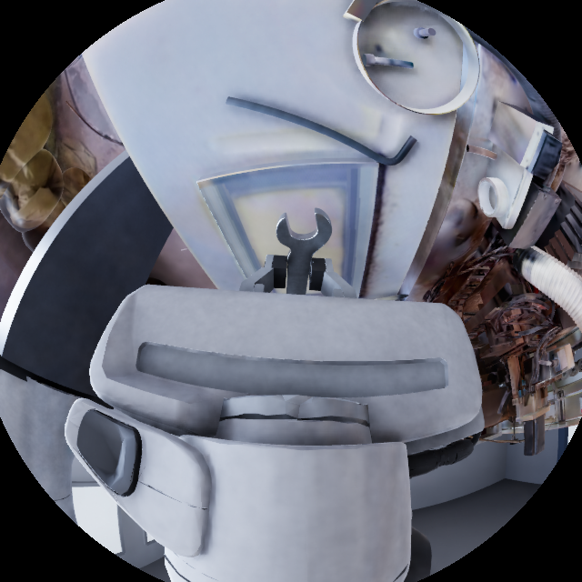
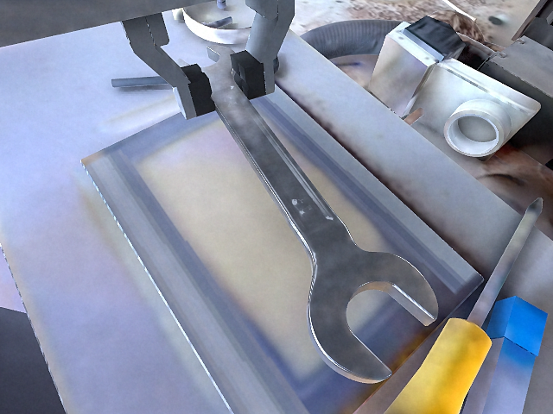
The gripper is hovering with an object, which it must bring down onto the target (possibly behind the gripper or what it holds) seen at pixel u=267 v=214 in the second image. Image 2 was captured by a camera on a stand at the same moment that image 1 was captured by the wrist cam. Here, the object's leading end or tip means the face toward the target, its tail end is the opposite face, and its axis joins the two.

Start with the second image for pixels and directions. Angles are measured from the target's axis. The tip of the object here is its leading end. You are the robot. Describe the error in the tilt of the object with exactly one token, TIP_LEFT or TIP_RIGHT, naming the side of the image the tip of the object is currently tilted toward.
TIP_RIGHT
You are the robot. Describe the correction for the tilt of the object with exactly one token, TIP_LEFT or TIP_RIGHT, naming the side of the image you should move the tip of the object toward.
TIP_LEFT
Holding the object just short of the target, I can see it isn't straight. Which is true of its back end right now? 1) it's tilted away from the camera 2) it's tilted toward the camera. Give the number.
1
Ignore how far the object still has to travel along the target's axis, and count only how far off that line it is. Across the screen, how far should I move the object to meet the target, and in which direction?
2.0 mm to the right
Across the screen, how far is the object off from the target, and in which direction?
2.0 mm to the left
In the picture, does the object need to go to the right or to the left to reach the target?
It needs to go to the right.
